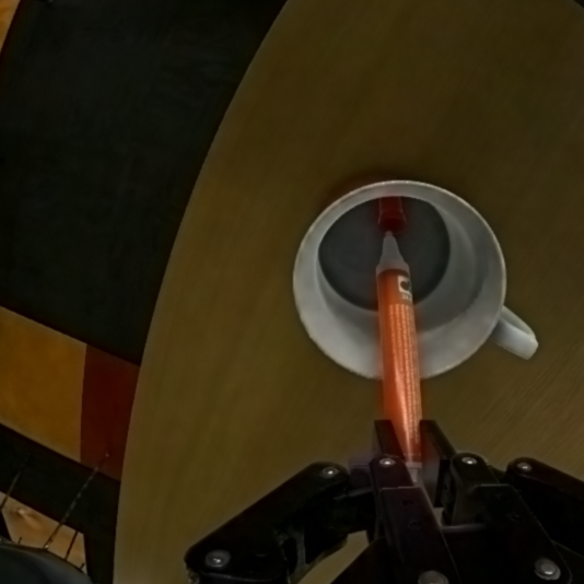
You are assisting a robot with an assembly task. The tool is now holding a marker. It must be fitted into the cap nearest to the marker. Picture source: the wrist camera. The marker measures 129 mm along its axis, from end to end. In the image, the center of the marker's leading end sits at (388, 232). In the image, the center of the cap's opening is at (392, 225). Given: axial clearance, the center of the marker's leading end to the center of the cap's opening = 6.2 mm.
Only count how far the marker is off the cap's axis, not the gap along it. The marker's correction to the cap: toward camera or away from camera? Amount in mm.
Away from camera, 2.0 mm.
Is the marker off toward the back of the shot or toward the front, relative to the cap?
Toward the front
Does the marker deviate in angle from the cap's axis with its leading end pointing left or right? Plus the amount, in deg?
left, 1°
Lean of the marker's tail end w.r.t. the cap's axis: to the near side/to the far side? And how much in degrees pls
near side, 1°
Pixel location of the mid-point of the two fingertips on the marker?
(402, 440)
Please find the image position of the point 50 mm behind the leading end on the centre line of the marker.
(396, 311)
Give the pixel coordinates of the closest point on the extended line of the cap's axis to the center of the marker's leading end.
(393, 234)
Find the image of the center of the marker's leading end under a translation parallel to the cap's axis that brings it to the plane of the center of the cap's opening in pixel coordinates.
(387, 223)
